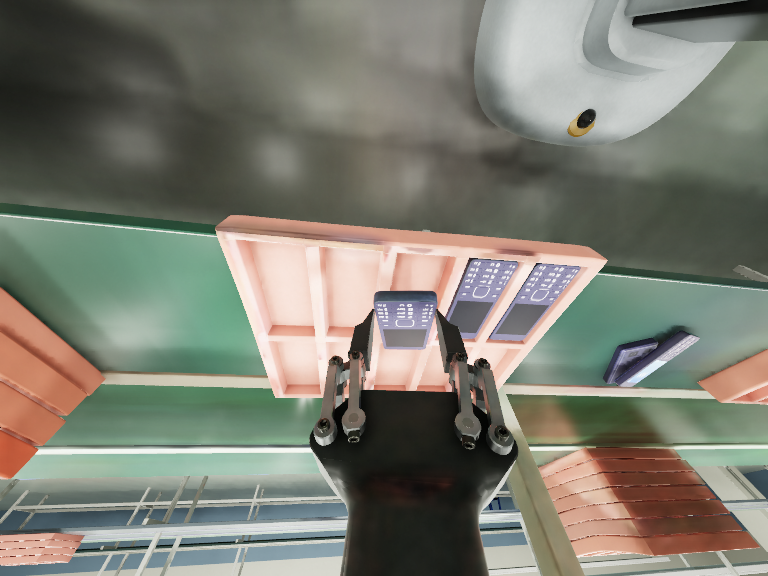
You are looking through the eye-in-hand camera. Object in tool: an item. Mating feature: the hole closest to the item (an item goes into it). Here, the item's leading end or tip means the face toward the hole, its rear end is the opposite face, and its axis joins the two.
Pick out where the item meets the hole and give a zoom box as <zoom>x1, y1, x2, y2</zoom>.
<zoom>290, 190, 520, 420</zoom>
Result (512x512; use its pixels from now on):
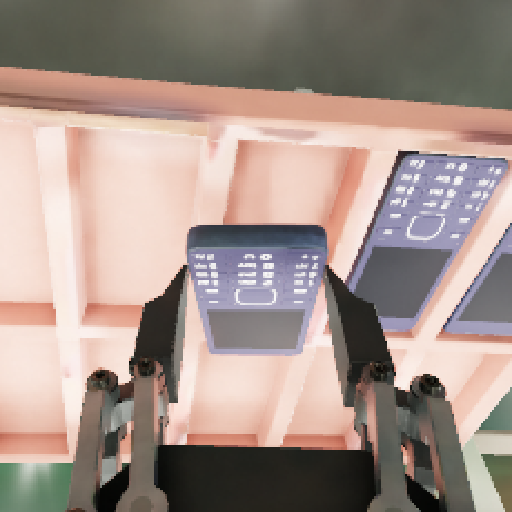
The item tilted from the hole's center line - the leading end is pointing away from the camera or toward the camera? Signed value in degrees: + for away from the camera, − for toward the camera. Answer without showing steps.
-17
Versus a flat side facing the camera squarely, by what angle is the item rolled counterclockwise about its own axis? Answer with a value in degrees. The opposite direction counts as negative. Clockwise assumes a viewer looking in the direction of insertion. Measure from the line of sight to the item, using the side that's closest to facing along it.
-1
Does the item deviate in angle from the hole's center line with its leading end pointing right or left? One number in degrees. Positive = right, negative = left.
8
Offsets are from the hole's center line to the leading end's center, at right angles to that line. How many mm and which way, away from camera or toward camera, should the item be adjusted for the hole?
2.7 mm away from the camera.
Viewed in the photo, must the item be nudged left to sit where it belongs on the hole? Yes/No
No
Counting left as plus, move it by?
-13.3 mm
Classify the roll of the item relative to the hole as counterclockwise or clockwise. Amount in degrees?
counterclockwise, 11°
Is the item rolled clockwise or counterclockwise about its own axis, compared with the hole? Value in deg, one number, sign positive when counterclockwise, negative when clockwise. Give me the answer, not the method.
11
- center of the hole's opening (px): [275, 254]
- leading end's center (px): [255, 289]
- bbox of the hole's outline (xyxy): [201, 136, 374, 336]
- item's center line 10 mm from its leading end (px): [255, 308]
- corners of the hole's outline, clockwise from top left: [236, 136], [374, 147], [302, 336], [201, 332]
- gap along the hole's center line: 2.50 cm
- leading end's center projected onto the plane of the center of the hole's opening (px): [249, 254]
